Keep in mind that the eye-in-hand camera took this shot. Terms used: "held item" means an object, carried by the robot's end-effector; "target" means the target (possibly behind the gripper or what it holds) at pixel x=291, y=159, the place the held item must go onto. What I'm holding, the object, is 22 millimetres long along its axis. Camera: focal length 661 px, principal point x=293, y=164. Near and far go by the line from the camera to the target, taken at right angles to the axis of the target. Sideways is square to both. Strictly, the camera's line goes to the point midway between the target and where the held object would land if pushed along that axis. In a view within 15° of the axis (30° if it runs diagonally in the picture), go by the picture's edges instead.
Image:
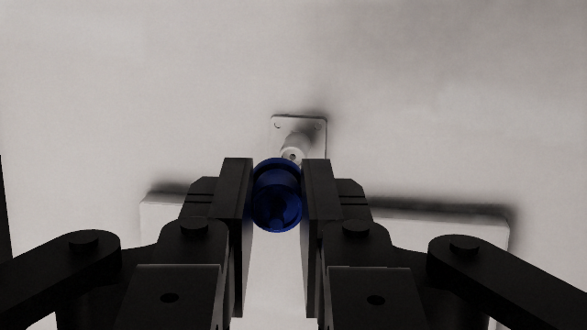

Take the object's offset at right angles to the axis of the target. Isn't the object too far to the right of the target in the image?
No
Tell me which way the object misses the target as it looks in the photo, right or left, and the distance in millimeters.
Left, 1.3 millimeters
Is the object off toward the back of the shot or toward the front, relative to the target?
Toward the front
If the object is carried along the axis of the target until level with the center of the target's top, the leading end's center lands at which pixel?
x=289, y=152
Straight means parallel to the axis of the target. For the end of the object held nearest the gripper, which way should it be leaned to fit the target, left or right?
left
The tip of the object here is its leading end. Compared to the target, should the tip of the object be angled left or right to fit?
Right.
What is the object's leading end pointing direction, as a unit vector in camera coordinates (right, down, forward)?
[-0.02, -0.42, 0.91]
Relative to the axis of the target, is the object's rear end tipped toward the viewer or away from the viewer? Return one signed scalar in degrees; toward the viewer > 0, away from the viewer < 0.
-3
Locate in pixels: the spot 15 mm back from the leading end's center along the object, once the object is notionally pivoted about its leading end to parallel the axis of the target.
x=267, y=203
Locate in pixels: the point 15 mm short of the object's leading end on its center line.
x=276, y=210
